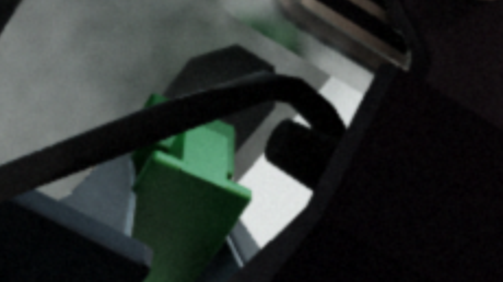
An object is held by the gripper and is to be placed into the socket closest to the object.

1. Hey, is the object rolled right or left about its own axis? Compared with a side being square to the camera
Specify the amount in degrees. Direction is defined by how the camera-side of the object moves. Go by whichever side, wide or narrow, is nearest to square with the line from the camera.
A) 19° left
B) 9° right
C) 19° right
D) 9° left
C
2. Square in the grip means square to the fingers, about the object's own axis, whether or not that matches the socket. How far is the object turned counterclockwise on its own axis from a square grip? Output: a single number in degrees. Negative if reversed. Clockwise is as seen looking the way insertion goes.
+6
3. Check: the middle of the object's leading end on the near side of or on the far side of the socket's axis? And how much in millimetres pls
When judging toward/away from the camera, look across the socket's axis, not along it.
7.0 mm to the far side
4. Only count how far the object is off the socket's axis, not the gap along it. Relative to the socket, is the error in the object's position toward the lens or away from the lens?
Away from the lens
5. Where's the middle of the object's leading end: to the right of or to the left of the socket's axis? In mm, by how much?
6.6 mm left
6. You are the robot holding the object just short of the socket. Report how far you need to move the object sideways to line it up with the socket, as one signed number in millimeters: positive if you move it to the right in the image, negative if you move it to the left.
+6.6 mm
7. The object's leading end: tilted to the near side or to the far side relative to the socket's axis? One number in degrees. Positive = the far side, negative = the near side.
+1
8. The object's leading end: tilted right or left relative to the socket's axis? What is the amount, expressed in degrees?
2° left
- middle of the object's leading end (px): [169, 149]
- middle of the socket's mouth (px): [202, 120]
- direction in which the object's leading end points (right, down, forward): [0.05, -0.44, 0.89]
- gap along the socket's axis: 4.3 mm
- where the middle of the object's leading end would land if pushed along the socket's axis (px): [172, 138]
